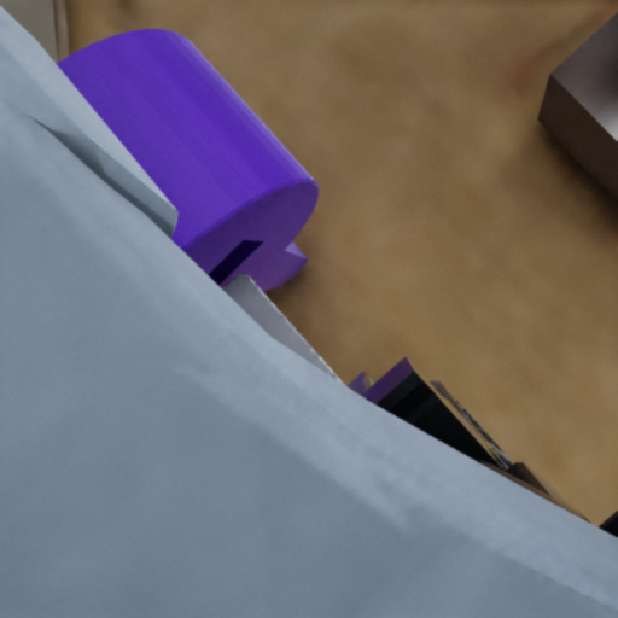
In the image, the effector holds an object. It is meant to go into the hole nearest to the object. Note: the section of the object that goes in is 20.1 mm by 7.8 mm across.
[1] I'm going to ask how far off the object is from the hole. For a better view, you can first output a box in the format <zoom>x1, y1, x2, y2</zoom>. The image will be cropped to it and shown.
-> <zoom>70, 170, 300, 400</zoom>
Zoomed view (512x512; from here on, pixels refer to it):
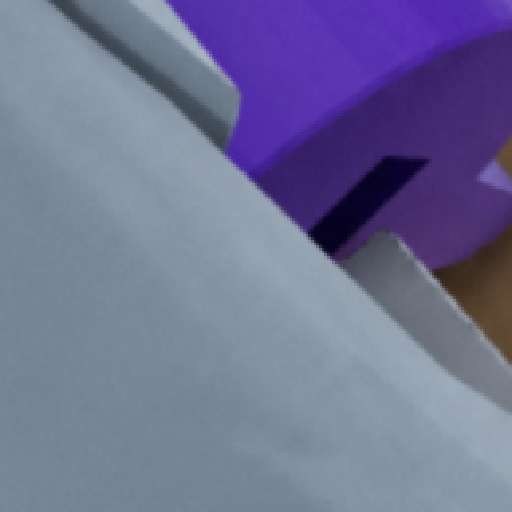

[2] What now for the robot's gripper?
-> Swing the object's tail end 3.8° further from the camera, pivoting on its leading end. Roll it 13.0° anticlockwise, as seen from its tail end. Move the object 3.4 mm to the right and 2.6 mm nearer to the camera. Then guide it straight in.

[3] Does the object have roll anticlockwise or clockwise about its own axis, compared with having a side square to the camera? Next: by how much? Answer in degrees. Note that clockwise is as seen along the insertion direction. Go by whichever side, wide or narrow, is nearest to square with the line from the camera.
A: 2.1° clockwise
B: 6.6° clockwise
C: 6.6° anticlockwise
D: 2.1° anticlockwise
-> C
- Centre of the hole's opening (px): [317, 247]
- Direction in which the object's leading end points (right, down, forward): [-0.65, -0.74, 0.18]
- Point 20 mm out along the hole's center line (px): [450, 405]
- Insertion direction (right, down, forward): [-0.65, -0.75, 0.12]
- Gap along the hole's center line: 2.8 mm
